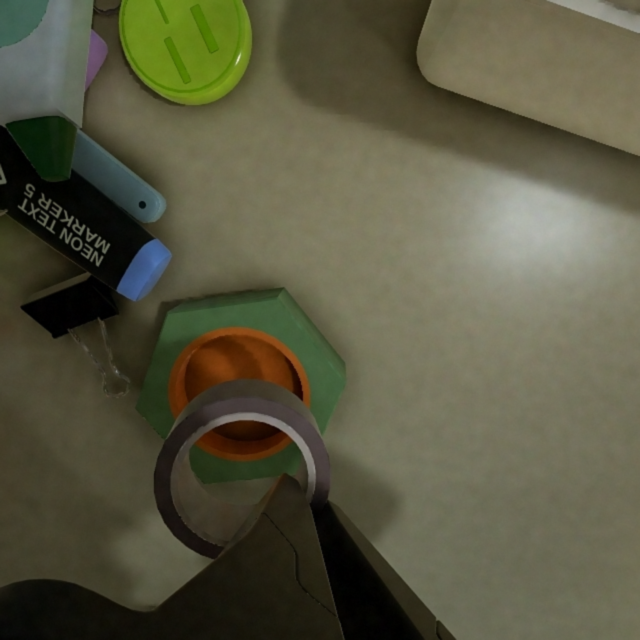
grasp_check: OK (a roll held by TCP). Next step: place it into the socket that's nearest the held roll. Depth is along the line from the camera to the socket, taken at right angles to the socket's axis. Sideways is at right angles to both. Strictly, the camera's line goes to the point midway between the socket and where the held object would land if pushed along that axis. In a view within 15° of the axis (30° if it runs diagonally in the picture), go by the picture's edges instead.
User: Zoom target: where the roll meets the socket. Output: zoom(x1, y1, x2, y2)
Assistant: zoom(60, 250, 430, 620)
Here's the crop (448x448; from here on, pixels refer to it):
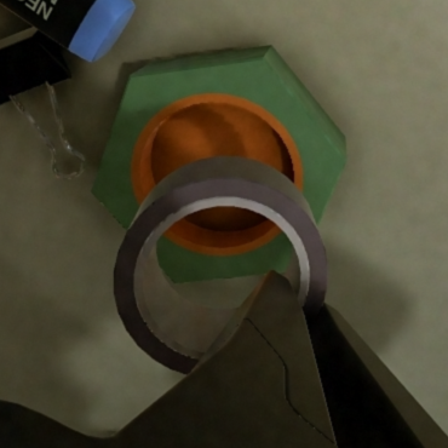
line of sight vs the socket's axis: 25 deg
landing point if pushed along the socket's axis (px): (252,173)
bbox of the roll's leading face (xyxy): [130, 155, 317, 331]
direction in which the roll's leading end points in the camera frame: [-0.13, -0.12, 0.98]
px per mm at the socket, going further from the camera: 3.5

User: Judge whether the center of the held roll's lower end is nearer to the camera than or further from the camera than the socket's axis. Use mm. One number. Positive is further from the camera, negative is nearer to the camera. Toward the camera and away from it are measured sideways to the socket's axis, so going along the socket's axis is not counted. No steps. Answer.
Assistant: -4.8

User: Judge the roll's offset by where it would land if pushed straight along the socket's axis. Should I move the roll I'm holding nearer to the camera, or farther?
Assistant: I should move it farther.
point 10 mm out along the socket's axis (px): (208,192)
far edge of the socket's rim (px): (188,241)
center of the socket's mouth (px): (216,177)
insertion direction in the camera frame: [0.03, -0.22, 0.97]
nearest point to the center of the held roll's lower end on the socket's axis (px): (178,249)

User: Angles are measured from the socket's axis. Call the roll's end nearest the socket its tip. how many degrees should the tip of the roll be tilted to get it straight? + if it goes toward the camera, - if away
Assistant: +9°

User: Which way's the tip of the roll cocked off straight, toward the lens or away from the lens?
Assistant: Away

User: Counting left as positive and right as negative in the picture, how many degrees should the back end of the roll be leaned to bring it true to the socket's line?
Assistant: 6°

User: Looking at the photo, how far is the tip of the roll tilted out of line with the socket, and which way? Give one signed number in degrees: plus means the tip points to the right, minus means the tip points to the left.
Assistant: -6°
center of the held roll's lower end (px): (225,245)
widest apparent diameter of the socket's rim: 156 px
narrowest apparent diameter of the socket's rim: 143 px
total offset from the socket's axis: 9.4 mm
